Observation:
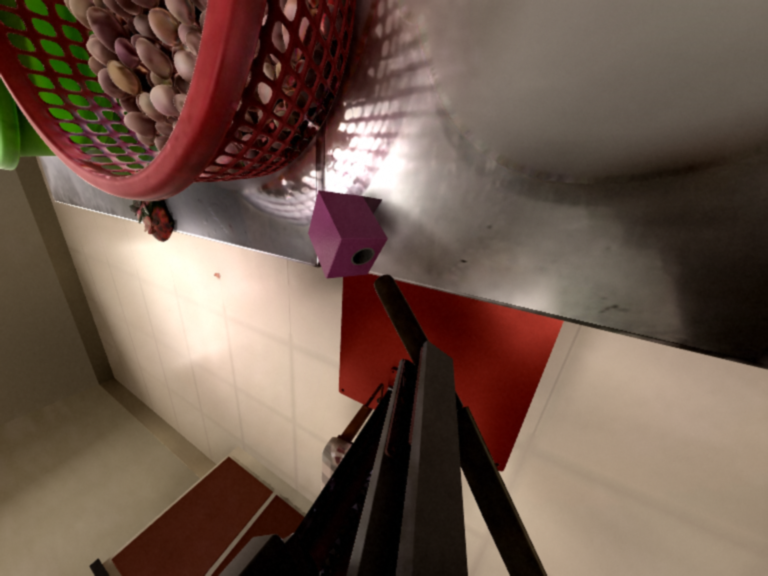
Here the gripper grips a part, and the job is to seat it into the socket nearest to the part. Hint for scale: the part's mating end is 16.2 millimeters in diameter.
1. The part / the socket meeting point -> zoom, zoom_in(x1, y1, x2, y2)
zoom_in(310, 220, 470, 380)
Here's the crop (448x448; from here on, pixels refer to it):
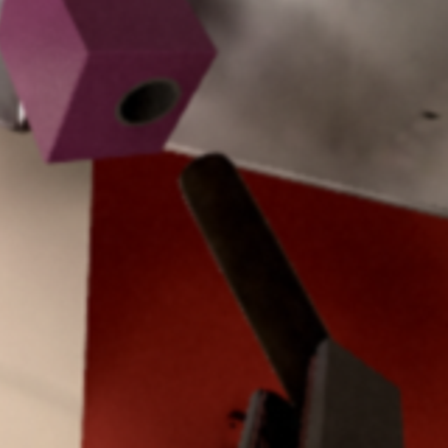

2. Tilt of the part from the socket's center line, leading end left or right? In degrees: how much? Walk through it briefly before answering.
Leading end at x=201, y=167
50 mm back along its center line: x=290, y=332
If it were straight, that would be at x=289, y=333
The difference has a component of 1.7 px right
At about 4.25 px/mm, that's 1.7 / 4.25 = 0.4 mm
Its tail end leans asin(0.4 / 50) = 0° that way
So: 0°

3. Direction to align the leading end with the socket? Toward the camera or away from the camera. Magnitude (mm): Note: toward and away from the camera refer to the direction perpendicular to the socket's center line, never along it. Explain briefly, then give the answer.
Leading end at x=201, y=167, socket at x=148, y=102
Gap along the axis ≈ 25.0 mm
Pushed straight in, it lands at x=165, y=98
Its miss has a component of 3.8 px away from the camera
Scale that way ≈ 2.0 px/mm
Offset = 3.8 / 2.0 = 1.9 mm
So: toward, 1.9 mm
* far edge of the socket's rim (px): x=156, y=117
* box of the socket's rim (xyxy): [120, 81, 176, 122]
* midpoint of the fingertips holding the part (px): x=322, y=395
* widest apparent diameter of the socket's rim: 60 px
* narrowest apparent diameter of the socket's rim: 34 px
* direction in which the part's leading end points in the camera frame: [-0.42, -0.79, 0.44]
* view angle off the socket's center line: 56°
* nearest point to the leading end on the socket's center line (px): x=184, y=172
